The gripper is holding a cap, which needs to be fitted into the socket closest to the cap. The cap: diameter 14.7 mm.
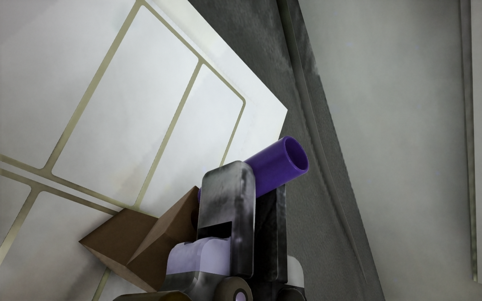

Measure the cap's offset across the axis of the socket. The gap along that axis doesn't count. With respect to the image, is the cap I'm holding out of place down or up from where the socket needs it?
up

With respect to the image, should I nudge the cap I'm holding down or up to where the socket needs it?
down

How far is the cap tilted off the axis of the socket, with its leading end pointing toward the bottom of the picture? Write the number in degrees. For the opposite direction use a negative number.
-8.1

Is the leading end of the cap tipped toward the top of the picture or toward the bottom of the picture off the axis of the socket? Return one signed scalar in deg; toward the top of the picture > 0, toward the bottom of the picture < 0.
8.1

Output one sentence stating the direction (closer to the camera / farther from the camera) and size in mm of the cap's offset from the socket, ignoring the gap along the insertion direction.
The cap is 5.7 mm farther from the camera.

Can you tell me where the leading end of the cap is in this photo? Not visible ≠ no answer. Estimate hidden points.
[211, 201]

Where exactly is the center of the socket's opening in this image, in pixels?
[207, 222]

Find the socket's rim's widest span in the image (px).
40 px

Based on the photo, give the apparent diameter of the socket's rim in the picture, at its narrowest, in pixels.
27 px

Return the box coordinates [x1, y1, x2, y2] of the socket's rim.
[190, 205, 222, 241]

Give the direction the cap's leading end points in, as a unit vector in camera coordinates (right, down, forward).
[-0.71, 0.45, 0.54]

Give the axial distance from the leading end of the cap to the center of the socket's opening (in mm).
3.8 mm

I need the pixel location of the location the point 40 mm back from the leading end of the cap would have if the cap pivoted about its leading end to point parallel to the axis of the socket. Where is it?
[279, 144]

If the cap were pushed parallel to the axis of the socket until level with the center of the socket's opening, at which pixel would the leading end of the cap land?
[205, 205]
